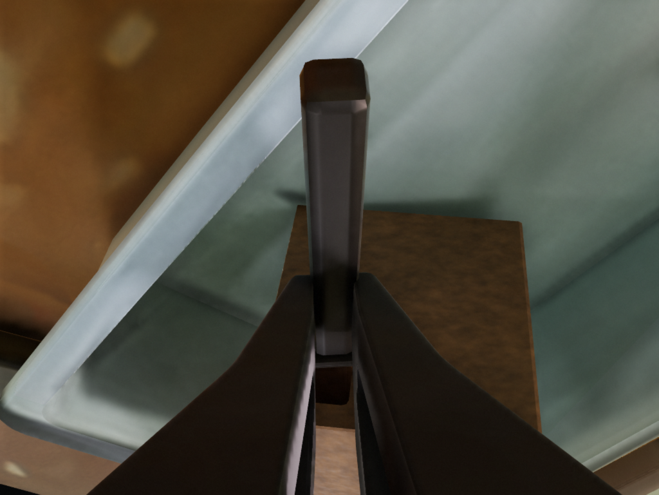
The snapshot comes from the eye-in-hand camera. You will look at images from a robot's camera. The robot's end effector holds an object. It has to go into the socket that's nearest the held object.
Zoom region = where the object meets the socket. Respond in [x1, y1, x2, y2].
[160, 140, 510, 490]
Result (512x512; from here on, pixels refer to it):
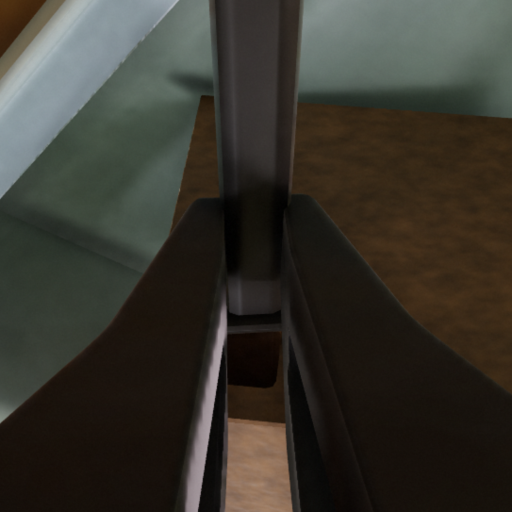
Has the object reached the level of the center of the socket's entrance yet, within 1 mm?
No
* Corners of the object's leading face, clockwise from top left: (195, 277), (284, 272), (289, 333), (197, 338)
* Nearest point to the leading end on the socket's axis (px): (227, 328)
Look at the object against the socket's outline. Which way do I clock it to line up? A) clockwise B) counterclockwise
A
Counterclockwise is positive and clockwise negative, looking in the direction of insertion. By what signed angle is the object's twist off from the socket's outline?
+10.0°
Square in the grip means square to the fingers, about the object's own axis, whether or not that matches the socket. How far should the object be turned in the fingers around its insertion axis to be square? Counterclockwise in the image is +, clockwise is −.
-2.1°
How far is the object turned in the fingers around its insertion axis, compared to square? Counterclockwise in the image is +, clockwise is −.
2.1°
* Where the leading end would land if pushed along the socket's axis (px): (242, 328)
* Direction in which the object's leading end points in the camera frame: [0.00, 0.50, 0.86]
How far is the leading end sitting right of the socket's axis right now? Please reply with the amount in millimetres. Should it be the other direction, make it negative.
+2
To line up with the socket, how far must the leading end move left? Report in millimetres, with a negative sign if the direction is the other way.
+2
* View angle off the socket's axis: 35.8°
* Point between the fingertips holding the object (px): (252, 241)
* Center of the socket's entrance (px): (228, 351)
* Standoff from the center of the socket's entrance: 5 mm
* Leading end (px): (241, 305)
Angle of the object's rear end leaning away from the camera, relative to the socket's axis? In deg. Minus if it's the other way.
-15.7
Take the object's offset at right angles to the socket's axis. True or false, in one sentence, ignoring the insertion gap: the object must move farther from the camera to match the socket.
False, it must not move farther from the camera.
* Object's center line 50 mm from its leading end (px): (237, 68)
